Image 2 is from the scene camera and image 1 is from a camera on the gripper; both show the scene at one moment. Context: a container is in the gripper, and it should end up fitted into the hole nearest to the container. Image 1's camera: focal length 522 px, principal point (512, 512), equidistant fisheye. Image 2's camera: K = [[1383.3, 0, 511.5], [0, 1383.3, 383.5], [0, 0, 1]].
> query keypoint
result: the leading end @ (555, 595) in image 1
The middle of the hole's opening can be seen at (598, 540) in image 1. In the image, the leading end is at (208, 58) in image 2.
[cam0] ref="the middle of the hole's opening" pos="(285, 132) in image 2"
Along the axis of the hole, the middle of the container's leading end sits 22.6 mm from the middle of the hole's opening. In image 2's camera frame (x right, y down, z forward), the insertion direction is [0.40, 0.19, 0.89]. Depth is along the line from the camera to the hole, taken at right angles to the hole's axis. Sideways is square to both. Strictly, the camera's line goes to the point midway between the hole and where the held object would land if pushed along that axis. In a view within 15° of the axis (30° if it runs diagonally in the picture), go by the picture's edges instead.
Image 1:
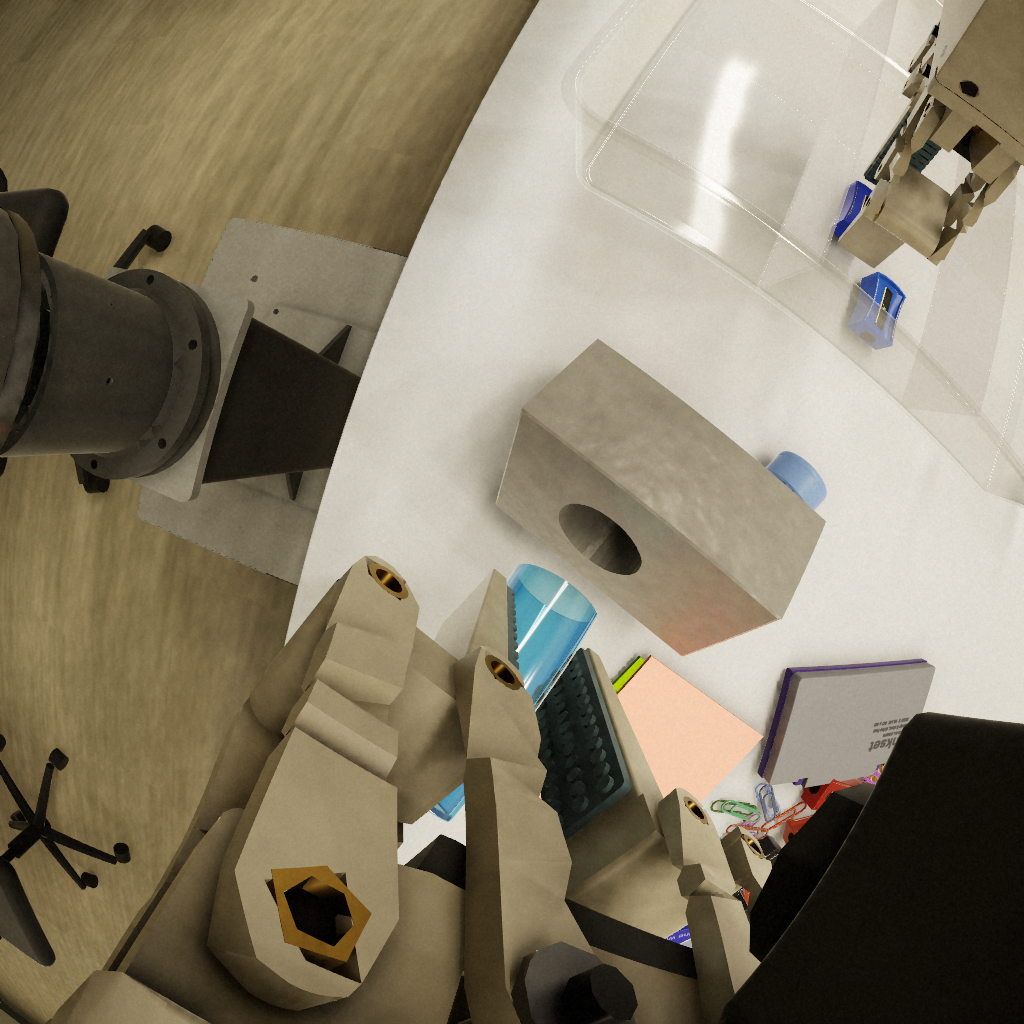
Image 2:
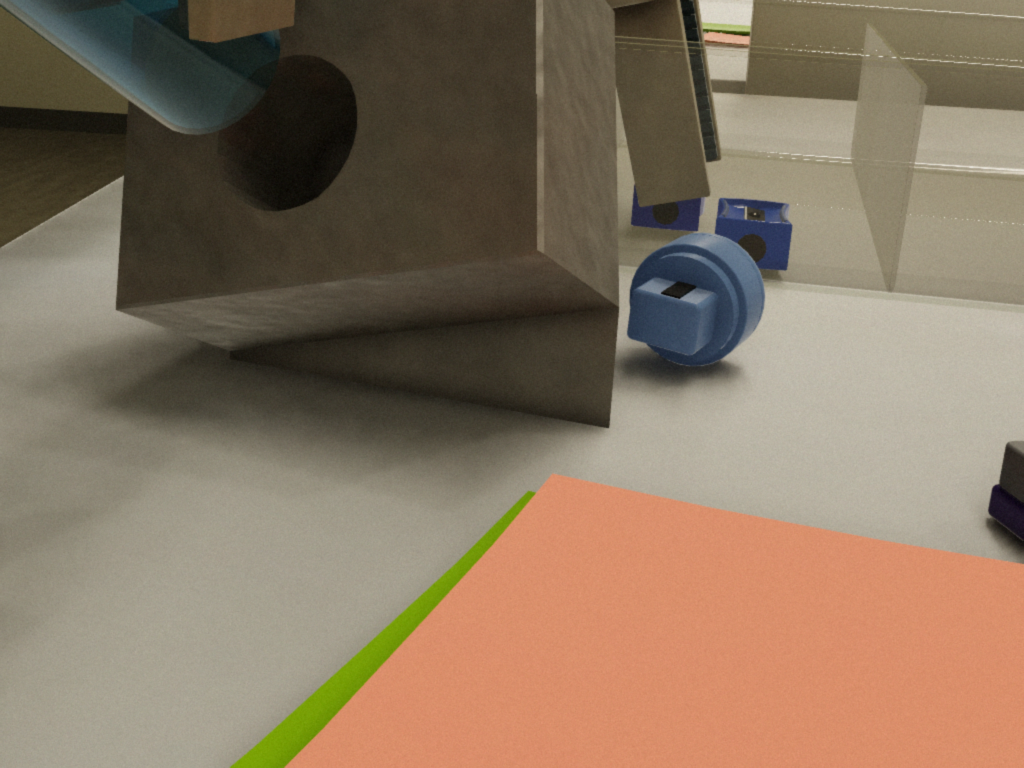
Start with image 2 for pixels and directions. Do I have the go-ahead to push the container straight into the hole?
Not yet. Swing the container's back end 3.3° toward the bottom of the picture and 3.8° away from the viewer, pivoting on its leading end. Shift the container 3.2 mm toward the bottom of the picture and 2.4 mm toward the viewer. Then push it straight in.
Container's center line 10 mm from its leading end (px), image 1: (534, 625)
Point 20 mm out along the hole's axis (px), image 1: (557, 591)
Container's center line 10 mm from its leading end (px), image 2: (174, 31)
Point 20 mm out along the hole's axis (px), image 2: (217, 88)
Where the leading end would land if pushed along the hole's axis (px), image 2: (286, 110)
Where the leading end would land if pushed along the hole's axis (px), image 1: (603, 535)
